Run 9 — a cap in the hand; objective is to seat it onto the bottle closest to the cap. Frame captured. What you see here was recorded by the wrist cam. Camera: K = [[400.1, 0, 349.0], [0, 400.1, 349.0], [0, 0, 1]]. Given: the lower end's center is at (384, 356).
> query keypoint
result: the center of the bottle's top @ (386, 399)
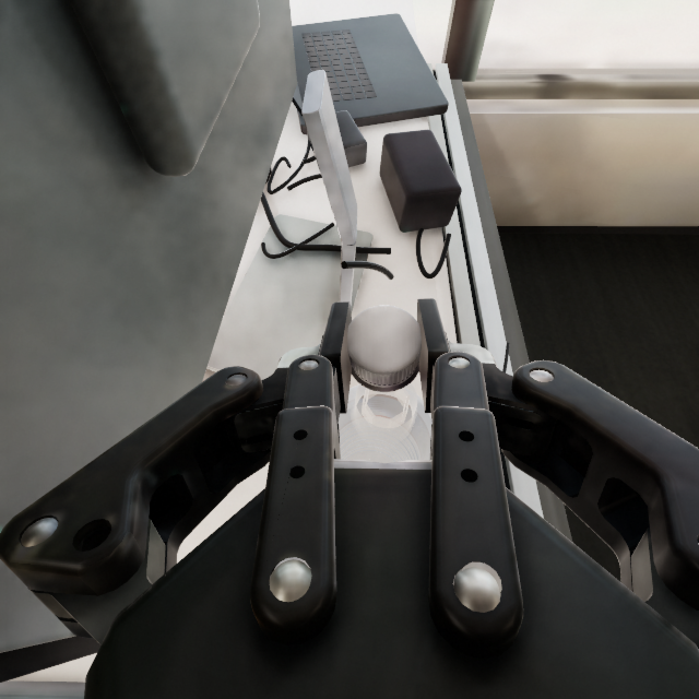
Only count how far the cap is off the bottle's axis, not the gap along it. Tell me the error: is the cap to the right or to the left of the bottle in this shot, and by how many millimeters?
To the left, 4 millimeters

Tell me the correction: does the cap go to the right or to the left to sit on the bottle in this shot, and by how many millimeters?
To the right, 4 millimeters

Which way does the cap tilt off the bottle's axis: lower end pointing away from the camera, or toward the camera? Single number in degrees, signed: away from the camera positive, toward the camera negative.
7

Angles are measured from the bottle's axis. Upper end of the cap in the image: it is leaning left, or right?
left

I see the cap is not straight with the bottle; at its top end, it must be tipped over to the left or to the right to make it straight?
It must be tipped to the right.
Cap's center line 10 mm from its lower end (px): (383, 345)
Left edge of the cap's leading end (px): (347, 351)
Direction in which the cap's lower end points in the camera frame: [0.09, 0.42, 0.90]
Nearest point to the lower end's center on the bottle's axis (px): (394, 358)
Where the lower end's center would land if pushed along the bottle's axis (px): (378, 397)
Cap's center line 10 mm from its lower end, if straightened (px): (386, 342)
